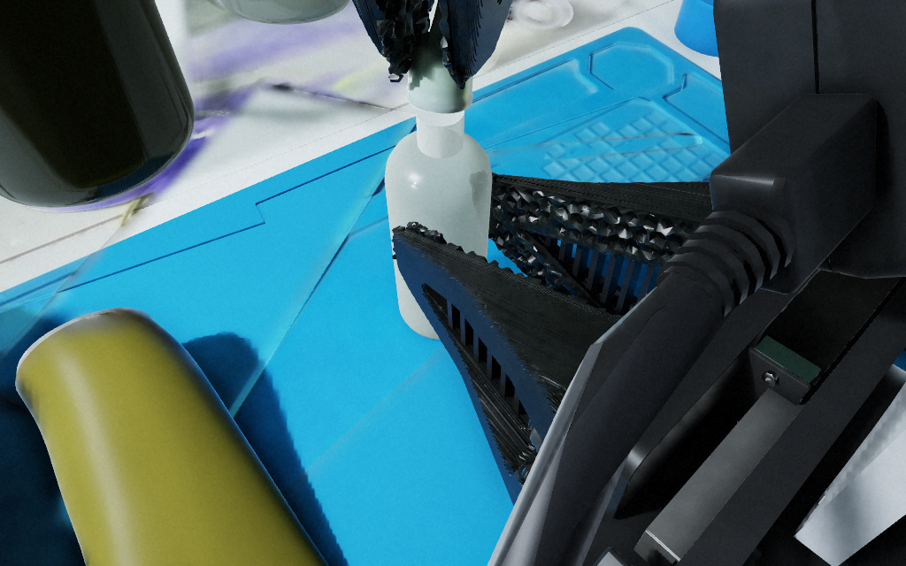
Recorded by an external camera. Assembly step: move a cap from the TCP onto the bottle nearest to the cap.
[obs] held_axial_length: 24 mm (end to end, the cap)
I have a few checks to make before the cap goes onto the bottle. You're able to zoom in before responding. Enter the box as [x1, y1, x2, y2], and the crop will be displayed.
[370, 40, 480, 150]
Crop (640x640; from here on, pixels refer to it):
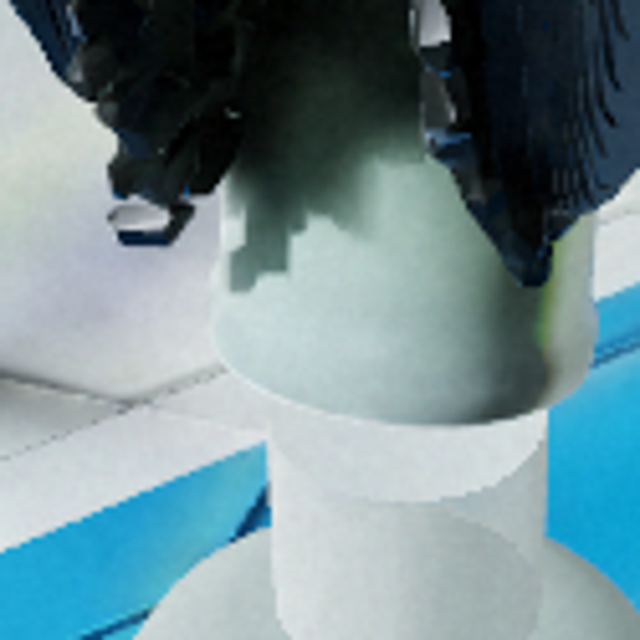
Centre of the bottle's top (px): (407, 411)
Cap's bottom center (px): (401, 339)
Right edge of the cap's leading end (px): (597, 352)
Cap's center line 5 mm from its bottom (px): (410, 212)
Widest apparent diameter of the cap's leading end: 392 px
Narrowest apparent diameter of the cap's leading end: 173 px
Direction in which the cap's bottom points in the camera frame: [-0.08, 0.75, 0.66]
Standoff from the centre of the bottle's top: 3.2 mm
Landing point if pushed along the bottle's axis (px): (402, 410)

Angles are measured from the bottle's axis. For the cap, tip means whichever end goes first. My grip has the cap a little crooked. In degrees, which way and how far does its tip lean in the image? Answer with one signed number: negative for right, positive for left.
5°

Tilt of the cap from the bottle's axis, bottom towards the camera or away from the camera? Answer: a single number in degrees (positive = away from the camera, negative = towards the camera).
-12
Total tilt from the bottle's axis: 12°
